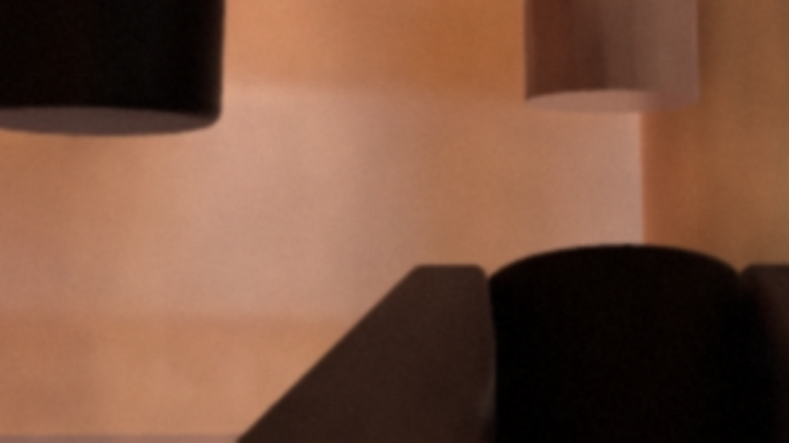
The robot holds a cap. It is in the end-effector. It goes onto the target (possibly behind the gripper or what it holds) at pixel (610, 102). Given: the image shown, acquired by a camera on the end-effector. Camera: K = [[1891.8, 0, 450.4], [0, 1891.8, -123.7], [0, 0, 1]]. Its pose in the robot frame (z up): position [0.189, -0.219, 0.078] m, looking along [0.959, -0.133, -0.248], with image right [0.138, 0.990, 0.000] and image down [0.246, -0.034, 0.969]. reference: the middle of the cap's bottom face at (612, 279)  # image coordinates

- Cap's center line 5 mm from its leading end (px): (616, 367)
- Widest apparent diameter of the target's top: 175 px
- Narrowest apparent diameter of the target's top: 23 px
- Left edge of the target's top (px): (522, 103)
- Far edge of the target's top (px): (610, 113)
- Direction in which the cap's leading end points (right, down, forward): [-0.01, -0.88, 0.47]
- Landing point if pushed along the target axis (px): (608, 81)
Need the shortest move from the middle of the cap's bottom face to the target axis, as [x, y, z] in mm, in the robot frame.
[9.4, -0.4, 0.0]
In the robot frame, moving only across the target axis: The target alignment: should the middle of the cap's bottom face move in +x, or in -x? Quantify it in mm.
9.4 mm +x
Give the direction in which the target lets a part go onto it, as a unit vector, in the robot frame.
[0.00, 0.00, -1.00]
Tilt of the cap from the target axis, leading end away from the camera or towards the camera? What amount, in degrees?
14 degrees away
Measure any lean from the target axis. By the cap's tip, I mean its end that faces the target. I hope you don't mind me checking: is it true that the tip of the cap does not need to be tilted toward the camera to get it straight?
No
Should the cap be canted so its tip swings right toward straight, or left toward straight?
Right
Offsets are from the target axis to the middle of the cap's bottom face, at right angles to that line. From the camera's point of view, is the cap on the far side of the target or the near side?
The near side
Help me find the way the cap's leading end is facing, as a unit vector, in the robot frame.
[0.23, -0.04, -0.97]
